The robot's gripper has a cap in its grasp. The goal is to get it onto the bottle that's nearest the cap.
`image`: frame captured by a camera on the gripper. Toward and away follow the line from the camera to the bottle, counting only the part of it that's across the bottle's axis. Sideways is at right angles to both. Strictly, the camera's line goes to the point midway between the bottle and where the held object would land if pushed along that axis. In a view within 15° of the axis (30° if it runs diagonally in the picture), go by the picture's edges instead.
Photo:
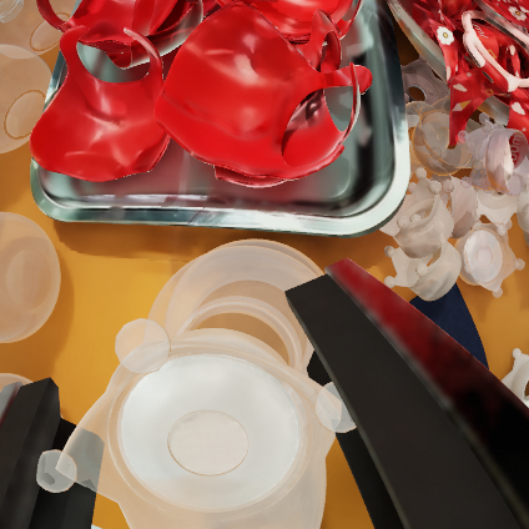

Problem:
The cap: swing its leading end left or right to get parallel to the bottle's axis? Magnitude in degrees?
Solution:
right, 8°
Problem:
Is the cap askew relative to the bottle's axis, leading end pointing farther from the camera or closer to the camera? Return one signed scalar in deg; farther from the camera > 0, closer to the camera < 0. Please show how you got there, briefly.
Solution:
Leading end at (213, 412)
30 mm back along its center line: (198, 496)
If it were straight, that would be at (177, 479)
The difference has a component of 6.6 px farther from the camera
At about 5.48 px/mm, that's 6.6 / 5.48 = 1.2 mm
Its tail end leans asin(1.2 / 30) = 2° that way, so its leading end points closer to the camera
So: -2
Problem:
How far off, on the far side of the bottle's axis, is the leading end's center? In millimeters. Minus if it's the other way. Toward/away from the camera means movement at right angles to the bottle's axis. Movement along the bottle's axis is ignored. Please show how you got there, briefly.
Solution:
Leading end at (213, 412), bottle at (229, 373)
Gap along the axis ≈ 18.7 mm
Pushed straight on, it lands at (225, 389)
Its miss has a component of 16.4 px farther from the camera
Scale that way ≈ 3.53 px/mm
Offset = 16.4 / 3.53 = 4.6 mm
So: 4.6
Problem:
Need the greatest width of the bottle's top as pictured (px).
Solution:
133 px
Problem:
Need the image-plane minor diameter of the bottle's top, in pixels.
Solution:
129 px
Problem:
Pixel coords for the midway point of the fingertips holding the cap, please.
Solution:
(181, 376)
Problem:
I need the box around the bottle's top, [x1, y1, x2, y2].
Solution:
[165, 305, 297, 434]
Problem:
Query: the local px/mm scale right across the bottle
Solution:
3.7
